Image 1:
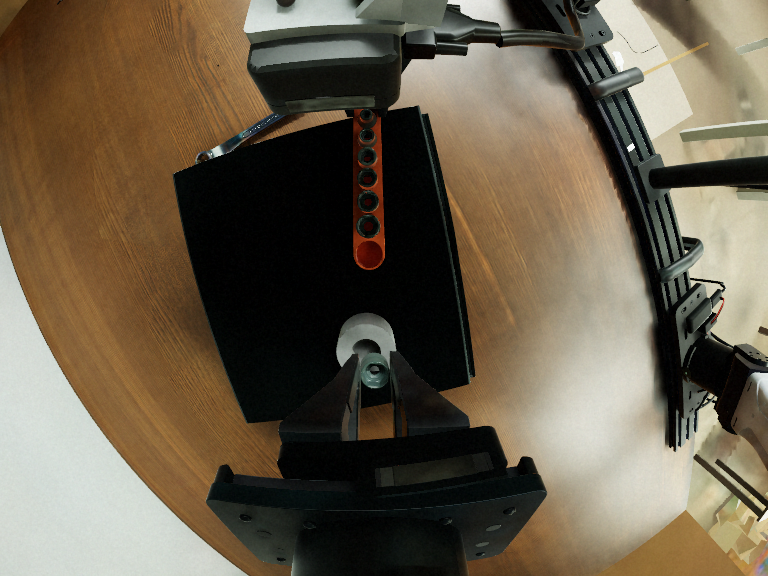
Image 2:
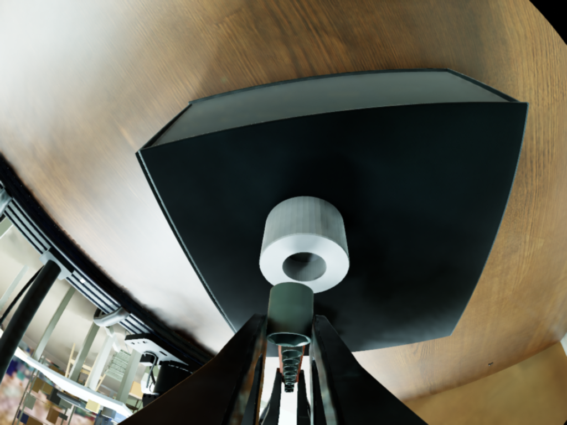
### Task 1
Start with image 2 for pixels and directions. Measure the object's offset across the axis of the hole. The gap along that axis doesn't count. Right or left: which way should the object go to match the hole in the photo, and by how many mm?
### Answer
Right, 4.6 mm
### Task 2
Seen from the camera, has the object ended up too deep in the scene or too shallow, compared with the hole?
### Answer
Too shallow
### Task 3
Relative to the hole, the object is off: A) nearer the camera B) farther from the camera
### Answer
A
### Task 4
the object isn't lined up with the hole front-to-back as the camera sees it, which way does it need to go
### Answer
back, away from the camera
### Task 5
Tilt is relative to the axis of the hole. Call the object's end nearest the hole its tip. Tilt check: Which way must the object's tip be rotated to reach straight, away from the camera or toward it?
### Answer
The tip must be rotated 9° away from the camera.
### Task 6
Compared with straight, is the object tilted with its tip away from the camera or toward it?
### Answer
It's tilted with its tip toward the camera.
